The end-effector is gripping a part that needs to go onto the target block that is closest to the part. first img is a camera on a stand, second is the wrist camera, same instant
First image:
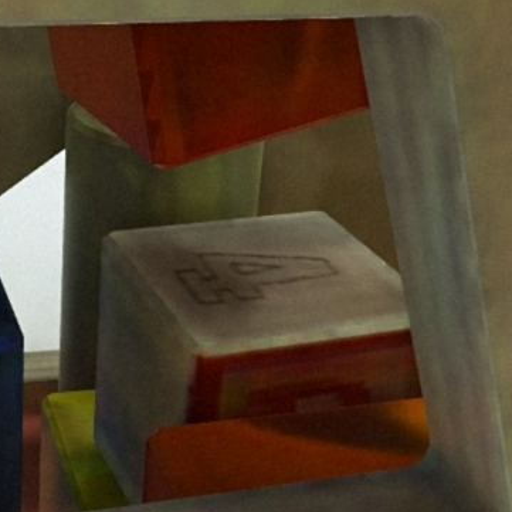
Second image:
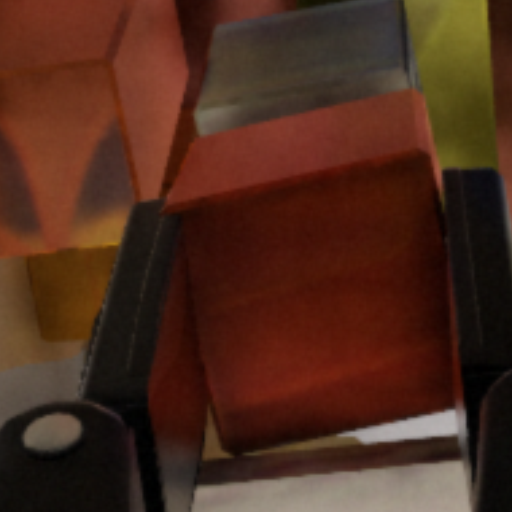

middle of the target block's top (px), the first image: [221, 275]
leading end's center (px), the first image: [231, 92]
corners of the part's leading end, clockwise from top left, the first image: [55, 91], [288, 27], [432, 93], [158, 176]
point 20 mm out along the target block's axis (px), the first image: [237, 98]
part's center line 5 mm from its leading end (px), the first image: [226, 46]
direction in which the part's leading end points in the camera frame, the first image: [0.14, 0.88, 0.45]
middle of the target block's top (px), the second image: [312, 148]
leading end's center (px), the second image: [331, 222]
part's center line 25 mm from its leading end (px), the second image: [324, 296]
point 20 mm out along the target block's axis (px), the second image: [307, 223]
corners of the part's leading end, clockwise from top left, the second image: [186, 137], [420, 84], [473, 305], [245, 355]
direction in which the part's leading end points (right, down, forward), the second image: [0.03, -0.20, 0.98]
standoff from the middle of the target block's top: 20 mm
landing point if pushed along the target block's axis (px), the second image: [333, 148]
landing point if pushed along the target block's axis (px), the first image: [216, 264]
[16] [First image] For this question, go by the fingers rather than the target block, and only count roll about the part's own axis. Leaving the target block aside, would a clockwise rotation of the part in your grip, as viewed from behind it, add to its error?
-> No
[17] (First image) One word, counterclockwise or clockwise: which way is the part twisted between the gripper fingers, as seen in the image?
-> counterclockwise
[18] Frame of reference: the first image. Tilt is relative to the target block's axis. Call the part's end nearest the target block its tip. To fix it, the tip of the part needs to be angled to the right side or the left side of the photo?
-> It needs to be angled to the left side.
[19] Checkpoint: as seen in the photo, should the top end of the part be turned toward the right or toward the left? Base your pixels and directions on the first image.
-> right
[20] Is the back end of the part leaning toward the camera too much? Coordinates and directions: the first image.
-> Yes
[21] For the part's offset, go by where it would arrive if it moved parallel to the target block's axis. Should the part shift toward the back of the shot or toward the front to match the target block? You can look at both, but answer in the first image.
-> Toward the front
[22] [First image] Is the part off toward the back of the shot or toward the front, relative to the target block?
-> Toward the back
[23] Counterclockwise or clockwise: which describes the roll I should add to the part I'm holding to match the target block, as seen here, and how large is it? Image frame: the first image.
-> Clockwise, 2.3°.
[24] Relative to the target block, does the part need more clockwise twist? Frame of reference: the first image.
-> Yes.
